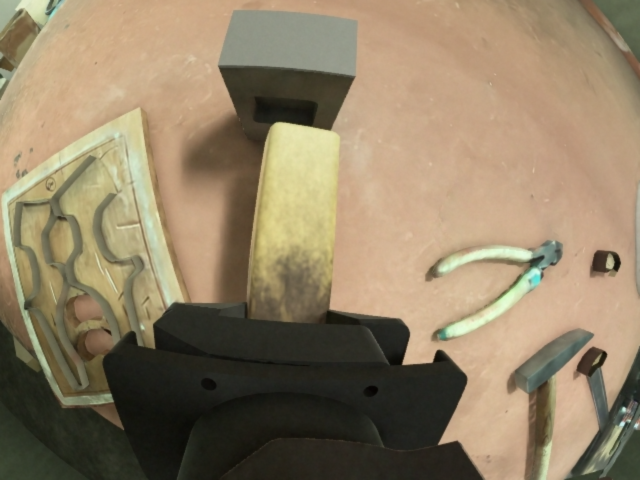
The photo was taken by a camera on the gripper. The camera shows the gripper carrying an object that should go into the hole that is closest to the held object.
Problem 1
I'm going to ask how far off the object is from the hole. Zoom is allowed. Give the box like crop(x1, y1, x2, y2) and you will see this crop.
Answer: crop(150, 90, 500, 440)
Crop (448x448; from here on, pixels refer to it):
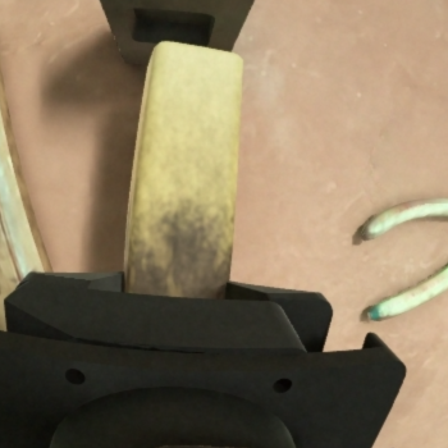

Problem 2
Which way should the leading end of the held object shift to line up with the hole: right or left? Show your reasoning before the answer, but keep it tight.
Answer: Leading end at (192, 59), hole at (169, 29)
Gap along the axis ≈ 14.8 mm
Pushed straight in, it lands at (195, 29)
Its miss has a component of 25.7 px right
Scale that way ≈ 2.21 px/mm
Offset = 25.7 / 2.21 = 11.6 mm
Final answer: Left

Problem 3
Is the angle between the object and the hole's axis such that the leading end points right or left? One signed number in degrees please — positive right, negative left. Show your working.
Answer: Leading end at (192, 59)
50 mm back along its center line: (181, 172)
If it were straight, that would be at (182, 172)
The difference has a component of 1.6 px left
At about 2.37 px/mm, that's 1.6 / 2.37 = 0.7 mm
Its tail end leans asin(0.7 / 50) = 1° that way, so its leading end points right
Final answer: 1

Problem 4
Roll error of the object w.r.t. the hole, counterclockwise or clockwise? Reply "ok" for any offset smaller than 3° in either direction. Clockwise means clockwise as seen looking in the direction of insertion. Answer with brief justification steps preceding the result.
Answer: Across its leading end, its midline runs from (152, 53) to (231, 66)
Matched to the hole, that would run from (152, 55) to (232, 64)
So it's rolled about 9° clockwise
Final answer: Clockwise

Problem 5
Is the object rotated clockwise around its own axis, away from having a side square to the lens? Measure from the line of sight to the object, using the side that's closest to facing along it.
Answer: Yes
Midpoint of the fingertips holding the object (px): (170, 288)
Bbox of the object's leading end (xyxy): [148, 37, 244, 77]
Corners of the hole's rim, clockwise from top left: (123, 7), (216, 14), (207, 47), (132, 41)
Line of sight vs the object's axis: 70°
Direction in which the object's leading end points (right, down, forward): [0.09, -1.00, 0.00]
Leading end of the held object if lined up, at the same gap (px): (166, 58)
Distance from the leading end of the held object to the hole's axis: 11.8 mm
